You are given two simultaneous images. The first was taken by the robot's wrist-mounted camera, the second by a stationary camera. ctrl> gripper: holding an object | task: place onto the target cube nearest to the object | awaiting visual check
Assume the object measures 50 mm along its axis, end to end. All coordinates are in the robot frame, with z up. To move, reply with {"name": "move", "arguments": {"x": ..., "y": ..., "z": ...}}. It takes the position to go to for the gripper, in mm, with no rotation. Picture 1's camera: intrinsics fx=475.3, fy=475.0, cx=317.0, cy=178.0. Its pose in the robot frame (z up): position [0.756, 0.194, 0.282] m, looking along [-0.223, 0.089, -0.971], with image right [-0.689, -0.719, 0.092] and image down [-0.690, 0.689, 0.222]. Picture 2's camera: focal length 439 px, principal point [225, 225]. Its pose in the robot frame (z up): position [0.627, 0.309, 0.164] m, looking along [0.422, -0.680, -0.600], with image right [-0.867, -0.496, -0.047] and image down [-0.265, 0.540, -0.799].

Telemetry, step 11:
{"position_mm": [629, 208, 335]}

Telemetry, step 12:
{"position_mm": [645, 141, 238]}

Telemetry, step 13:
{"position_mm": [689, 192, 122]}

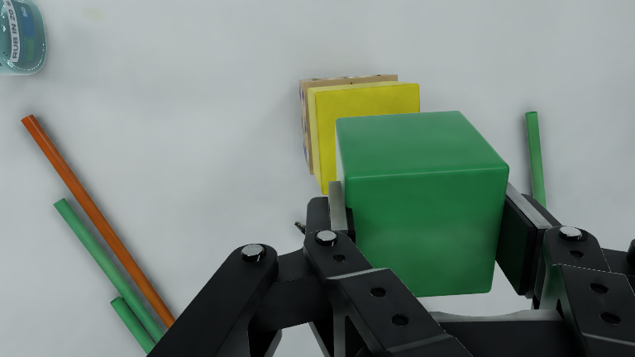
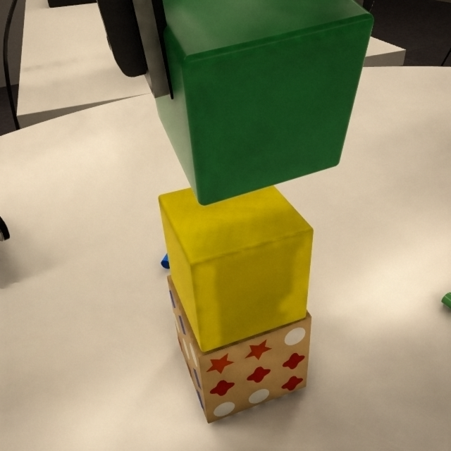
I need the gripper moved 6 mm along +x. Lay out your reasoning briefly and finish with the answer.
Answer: Now at [689, 192, 122]
Move by [6, 0, 0]
x: 689 + 6 = 695
y: 192 + 0 = 192
z: 122 + 0 = 122
Final answer: {"name": "move", "arguments": {"x": 695, "y": 192, "z": 122}}
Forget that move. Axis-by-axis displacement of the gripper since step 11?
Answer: [60, -16, -213]
